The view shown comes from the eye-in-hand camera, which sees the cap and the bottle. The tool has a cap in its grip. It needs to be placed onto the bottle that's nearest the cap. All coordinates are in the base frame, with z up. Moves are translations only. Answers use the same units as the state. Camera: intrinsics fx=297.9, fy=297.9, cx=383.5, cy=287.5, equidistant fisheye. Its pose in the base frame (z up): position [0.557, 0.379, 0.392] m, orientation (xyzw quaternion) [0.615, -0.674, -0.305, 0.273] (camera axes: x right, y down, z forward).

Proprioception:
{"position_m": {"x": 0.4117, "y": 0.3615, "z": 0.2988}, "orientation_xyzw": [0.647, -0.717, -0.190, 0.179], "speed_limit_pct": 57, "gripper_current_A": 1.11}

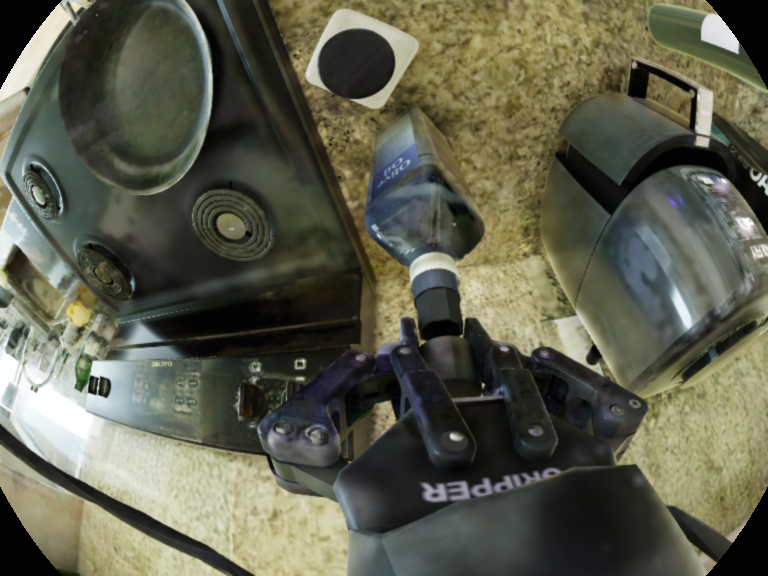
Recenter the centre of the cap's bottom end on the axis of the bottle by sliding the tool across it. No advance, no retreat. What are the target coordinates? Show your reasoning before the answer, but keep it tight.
Now at {"x": 0.4117, "y": 0.3615, "z": 0.2988}
Move by {"x": -0.0024, "y": -0.0003, "z": 0.0000}
x: 0.4117 - 0.0024 = 0.4093
y: 0.3615 - 0.0003 = 0.3612
z: 0.2988 + 0.0000 = 0.2988
=> {"x": 0.4093, "y": 0.3612, "z": 0.2988}

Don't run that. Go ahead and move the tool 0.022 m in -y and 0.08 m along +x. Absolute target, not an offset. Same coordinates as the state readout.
{"x": 0.4917, "y": 0.3395, "z": 0.2988}
